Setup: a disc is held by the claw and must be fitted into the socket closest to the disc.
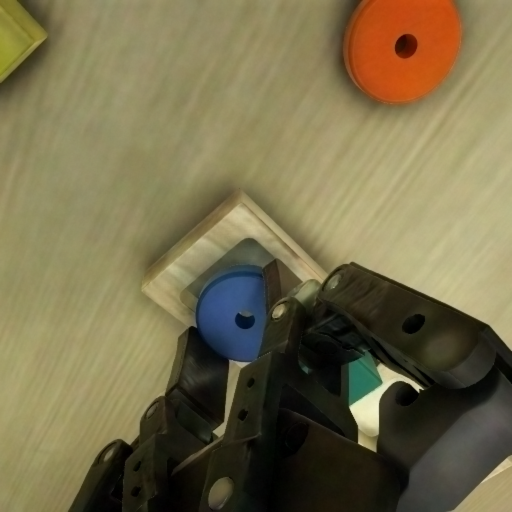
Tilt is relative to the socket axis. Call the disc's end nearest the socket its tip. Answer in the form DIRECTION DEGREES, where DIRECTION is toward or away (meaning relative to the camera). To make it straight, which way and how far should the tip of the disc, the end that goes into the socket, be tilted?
toward 10
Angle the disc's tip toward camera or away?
toward
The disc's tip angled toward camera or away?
away
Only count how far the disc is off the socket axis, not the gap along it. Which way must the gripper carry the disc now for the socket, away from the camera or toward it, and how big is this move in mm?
Toward the camera, 1.6 mm.
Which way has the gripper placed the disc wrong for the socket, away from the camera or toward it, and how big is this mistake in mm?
Away from the camera, 1.6 mm.
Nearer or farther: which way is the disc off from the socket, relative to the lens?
Farther
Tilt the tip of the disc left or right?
Left
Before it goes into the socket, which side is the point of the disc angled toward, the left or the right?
It's angled toward the right.
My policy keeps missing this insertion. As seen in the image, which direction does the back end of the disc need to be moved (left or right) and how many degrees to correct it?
Right, 7 degrees
